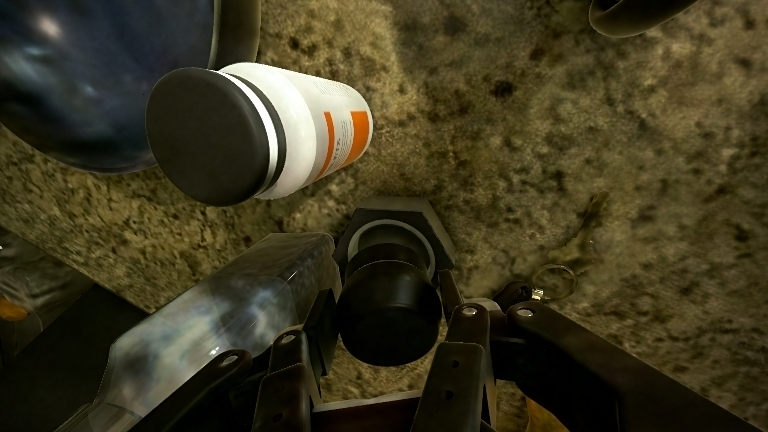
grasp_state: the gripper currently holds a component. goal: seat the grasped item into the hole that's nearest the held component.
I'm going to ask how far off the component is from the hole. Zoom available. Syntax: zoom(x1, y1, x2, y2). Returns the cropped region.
zoom(310, 180, 500, 370)
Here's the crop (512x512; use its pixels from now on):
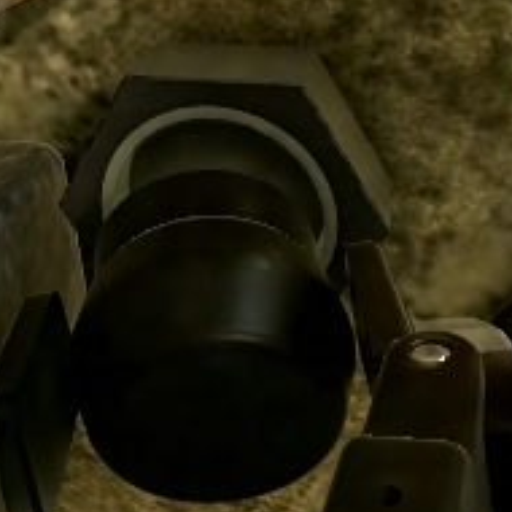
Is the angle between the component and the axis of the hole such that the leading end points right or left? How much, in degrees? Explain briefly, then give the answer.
Leading end at x=205, y=258
30 mm back along its center line: x=213, y=371
If it were straight, that would be at x=168, y=347
The difference has a component of 51.2 px right
At about 5.57 px/mm, that's 51.2 / 5.57 = 9.2 mm
Its rear end leans asin(9.2 / 30) = 18° that way, so its leading end points left
Final answer: left, 18°
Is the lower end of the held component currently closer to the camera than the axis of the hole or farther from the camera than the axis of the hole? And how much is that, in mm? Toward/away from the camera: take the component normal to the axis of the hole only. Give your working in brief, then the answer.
Leading end at x=205, y=258, hole at x=215, y=218
Gap along the axis ≈ 11.8 mm
Pushed straight in, it lands at x=216, y=231
Its miss has a component of 11.3 px farther from the camera
Scale that way ≈ 3.74 px/mm
Offset = 11.3 / 3.74 = 3.0 mm
Final answer: farther, 3.0 mm
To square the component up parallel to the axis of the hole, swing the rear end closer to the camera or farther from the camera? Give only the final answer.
closer
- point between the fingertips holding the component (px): x=206, y=306
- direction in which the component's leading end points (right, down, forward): [-0.04, -0.50, 0.86]
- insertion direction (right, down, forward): [0.23, -0.34, 0.91]
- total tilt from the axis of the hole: 18°
